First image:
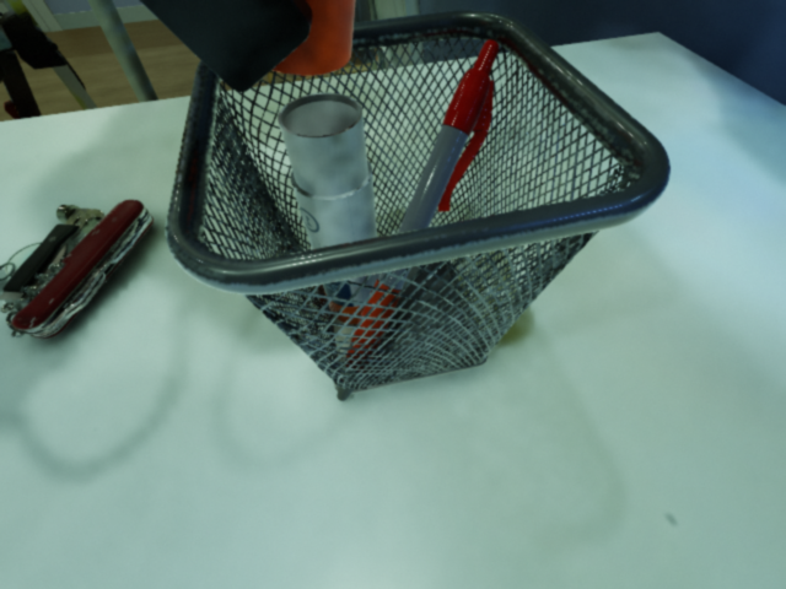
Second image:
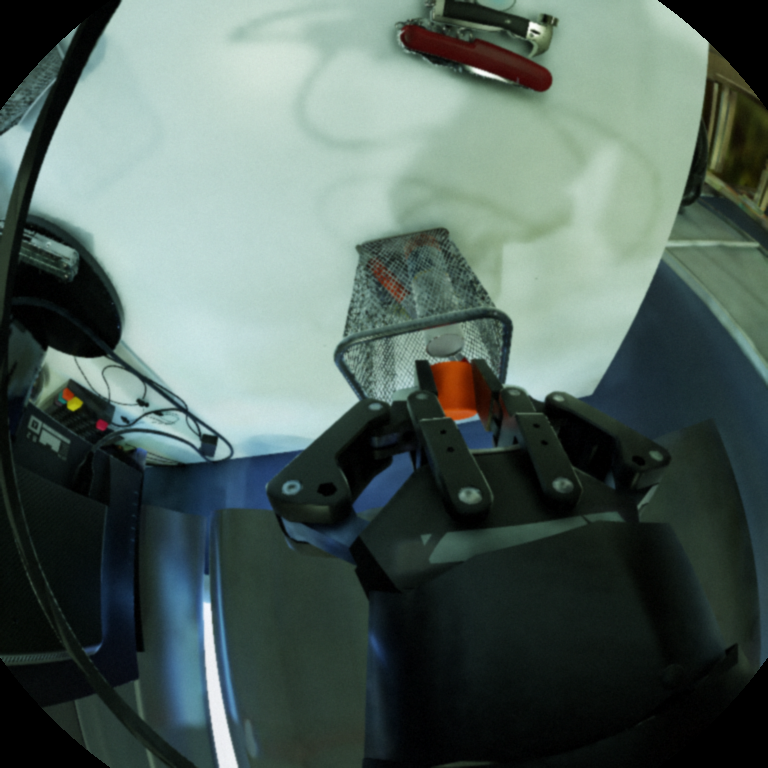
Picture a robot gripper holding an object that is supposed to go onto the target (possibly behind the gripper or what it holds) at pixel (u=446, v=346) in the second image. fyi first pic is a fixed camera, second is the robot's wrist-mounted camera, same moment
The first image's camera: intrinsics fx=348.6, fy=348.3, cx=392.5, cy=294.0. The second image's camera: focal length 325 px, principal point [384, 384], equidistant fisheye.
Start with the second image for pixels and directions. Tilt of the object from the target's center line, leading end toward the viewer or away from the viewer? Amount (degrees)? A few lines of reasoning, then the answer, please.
If it were straight, the object would be seen about 58° from end-on
It's seen about 70° from end-on
Its tail end leans 70 - 58 = 12° away from the viewer, so its leading end points toward the viewer
Final answer: 12° toward
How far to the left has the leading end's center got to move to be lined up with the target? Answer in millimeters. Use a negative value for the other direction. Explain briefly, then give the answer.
Leading end at [447, 370], target at [446, 346]
Gap along the axis ≈ 17.9 mm
Pushed straight on, it lands at [442, 344]
Its miss has a component of 3.4 px to the left
Scale that way ≈ 1.74 px/mm
Offset = 3.4 / 1.74 = 2.0 mm
Final answer: -2.0
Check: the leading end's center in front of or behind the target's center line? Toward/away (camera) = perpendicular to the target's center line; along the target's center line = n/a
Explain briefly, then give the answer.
The second image: leading end at [447, 370], target at [446, 346]
The first image: leading end at [292, 43], target at [320, 113]
Let g be the gap along the axis, d the offset away from the second image's camera, and s the offset to the right in the second image
s ≈ -2.0 mm
In the second image it looks 12.6 mm out along the axis: 0.81 g + 0.58 d = 12.6
In the first image it looks -3.2 mm across the axis (right is positive): 1.0 d - 0.05 s = -3.2
Solving: g = 17.9 mm, d = -3.3 mm
Final answer: in front
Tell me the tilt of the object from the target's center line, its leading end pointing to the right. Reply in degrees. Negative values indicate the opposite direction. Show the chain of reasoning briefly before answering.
Leading end at [447, 370]
20 mm back along its center line: [451, 406]
If it were straight, that would be at [454, 403]
The difference has a component of 3.9 px to the left
At about 1.93 px/mm, that's 3.9 / 1.93 = 2.0 mm
Its tail end leans asin(2.0 / 20) = 6° that way, so its leading end points to the right
Final answer: 6
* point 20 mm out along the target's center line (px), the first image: [303, 27]
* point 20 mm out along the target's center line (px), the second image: [452, 376]
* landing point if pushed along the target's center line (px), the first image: [309, 118]
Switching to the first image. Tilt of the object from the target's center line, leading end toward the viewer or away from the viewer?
away
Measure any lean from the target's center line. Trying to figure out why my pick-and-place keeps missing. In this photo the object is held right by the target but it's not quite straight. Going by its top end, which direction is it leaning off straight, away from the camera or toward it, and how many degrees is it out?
Toward the camera, 6°
